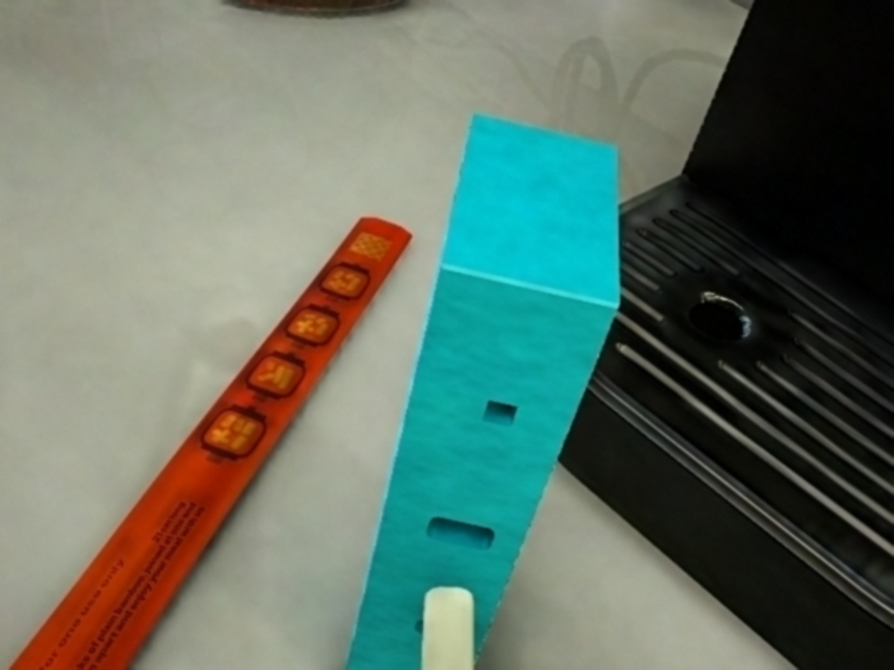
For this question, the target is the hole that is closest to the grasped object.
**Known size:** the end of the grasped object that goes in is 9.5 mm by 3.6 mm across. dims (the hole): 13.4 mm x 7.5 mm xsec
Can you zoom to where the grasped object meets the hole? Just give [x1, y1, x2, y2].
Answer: [350, 460, 560, 670]
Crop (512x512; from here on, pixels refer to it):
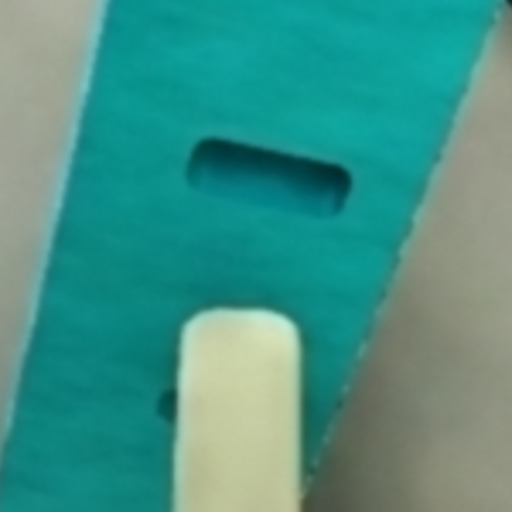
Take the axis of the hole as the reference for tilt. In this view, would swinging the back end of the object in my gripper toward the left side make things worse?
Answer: No
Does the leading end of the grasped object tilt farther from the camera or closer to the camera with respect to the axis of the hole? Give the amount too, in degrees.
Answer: closer, 2°
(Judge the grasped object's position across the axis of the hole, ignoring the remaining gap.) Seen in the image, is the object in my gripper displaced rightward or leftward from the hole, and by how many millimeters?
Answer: Leftward, 1 mm
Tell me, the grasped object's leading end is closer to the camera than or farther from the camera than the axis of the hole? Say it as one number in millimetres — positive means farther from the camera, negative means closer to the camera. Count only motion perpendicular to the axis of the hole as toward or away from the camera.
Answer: 1
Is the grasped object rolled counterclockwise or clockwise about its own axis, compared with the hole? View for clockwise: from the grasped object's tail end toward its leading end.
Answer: counterclockwise
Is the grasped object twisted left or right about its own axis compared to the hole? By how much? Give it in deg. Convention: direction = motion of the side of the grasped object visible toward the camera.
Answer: left, 10°
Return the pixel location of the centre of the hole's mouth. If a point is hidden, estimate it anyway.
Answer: [268, 179]
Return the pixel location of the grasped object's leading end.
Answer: [241, 316]
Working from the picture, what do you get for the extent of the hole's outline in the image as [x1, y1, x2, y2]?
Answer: [186, 139, 351, 218]
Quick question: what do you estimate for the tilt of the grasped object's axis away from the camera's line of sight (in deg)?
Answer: 58°
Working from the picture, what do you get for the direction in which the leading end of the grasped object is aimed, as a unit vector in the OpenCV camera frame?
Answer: [0.02, -0.68, 0.73]
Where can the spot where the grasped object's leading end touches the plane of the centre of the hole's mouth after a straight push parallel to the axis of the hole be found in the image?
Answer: [259, 184]
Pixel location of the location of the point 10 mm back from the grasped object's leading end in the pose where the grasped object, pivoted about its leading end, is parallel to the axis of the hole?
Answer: [225, 428]
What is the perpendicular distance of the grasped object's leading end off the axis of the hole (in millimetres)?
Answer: 1 mm
